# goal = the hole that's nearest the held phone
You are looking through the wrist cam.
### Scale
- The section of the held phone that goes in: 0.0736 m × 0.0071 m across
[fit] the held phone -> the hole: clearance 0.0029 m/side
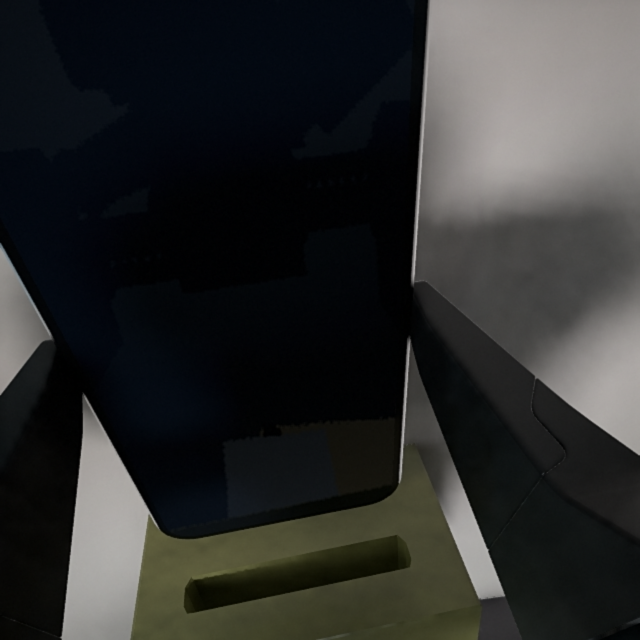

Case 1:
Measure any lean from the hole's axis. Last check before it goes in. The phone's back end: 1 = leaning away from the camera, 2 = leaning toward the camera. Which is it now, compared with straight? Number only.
2
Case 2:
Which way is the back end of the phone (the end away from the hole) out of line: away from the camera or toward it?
Toward it
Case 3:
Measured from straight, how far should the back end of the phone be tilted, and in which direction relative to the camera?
7°, away from the camera
